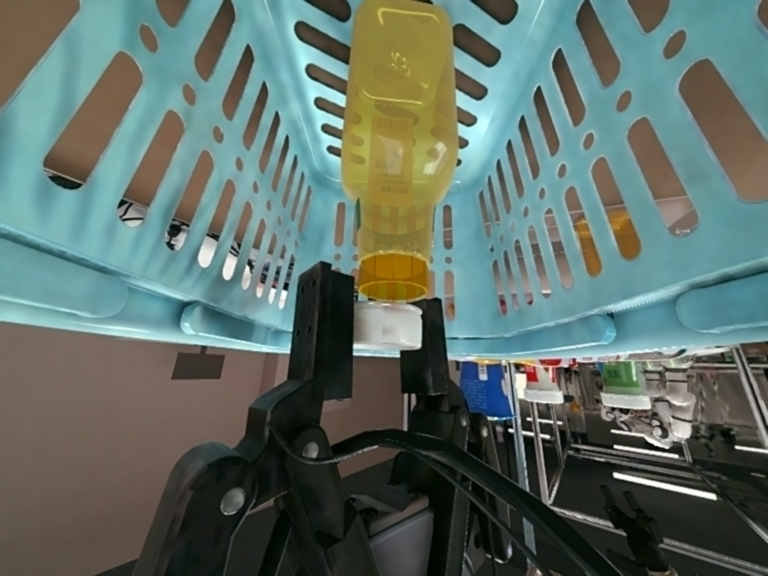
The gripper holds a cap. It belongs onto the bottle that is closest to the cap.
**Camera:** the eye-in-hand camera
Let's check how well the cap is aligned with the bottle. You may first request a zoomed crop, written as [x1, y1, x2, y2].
[310, 230, 500, 420]
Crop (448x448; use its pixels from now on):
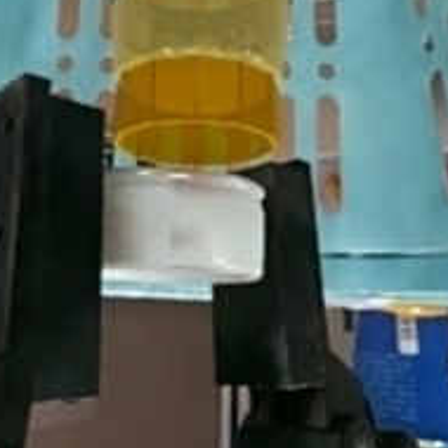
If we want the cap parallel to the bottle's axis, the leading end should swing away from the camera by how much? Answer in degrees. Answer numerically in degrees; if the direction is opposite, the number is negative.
1
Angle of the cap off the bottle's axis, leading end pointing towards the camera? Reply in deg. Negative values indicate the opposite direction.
1
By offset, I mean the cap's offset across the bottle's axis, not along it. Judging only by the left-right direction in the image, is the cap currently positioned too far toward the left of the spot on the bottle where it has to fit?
Yes
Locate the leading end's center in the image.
(164, 189)
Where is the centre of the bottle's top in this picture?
(195, 146)
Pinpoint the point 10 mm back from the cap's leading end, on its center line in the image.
(162, 240)
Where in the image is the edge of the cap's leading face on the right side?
(262, 192)
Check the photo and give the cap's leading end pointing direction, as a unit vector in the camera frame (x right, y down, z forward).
[0.03, -0.96, 0.29]
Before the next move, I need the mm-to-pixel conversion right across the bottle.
5.0
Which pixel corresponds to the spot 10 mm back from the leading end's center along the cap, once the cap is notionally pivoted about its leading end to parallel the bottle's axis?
(162, 240)
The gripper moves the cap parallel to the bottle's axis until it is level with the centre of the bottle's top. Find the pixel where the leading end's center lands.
(166, 149)
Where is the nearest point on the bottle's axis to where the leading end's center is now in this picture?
(194, 187)
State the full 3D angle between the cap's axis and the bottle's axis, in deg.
1
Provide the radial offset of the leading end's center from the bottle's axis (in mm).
7
